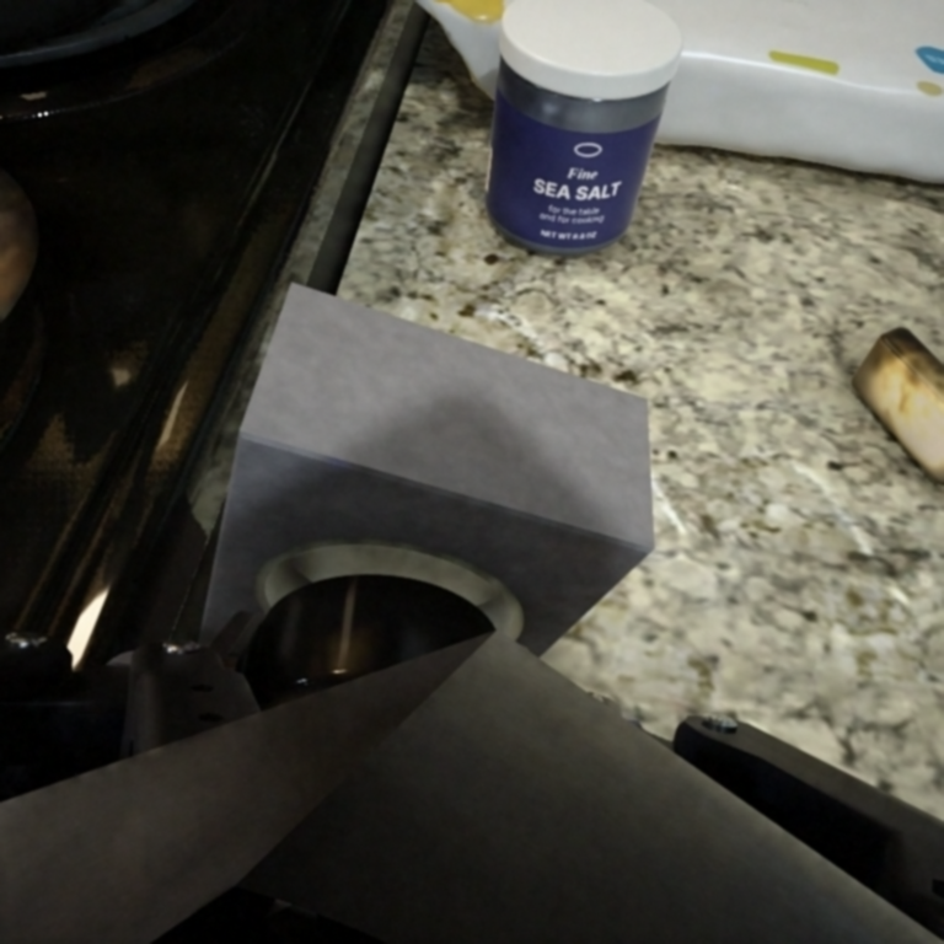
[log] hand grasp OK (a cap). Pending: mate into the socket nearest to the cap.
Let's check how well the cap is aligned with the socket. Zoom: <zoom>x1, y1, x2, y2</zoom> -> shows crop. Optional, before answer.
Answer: <zoom>60, 370, 550, 860</zoom>
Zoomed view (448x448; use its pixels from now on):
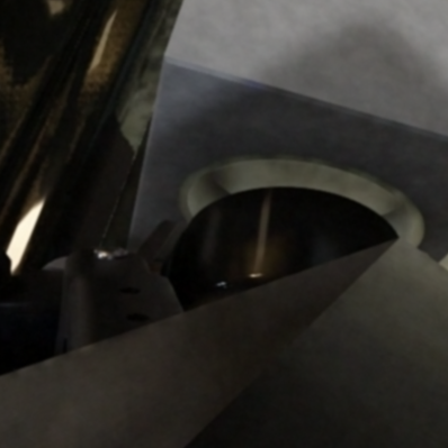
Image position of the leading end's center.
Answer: (294, 252)
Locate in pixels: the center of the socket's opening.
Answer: (300, 220)
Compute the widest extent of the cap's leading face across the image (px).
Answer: 219 px
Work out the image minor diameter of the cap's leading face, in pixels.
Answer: 120 px
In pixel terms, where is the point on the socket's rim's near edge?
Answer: (311, 161)
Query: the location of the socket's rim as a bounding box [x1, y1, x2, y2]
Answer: [187, 159, 413, 268]
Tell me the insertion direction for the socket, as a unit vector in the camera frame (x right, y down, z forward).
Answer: [0.09, -0.79, 0.61]
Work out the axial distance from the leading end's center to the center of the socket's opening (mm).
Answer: 9.2 mm
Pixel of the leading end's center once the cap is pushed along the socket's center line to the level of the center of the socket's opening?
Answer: (301, 213)
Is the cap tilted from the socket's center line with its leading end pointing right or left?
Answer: left
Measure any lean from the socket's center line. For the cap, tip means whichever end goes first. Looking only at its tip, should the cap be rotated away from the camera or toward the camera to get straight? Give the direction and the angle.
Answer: Toward the camera, 9°
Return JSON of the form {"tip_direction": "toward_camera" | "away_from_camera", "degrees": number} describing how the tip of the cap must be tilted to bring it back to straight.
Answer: {"tip_direction": "toward_camera", "degrees": 9}
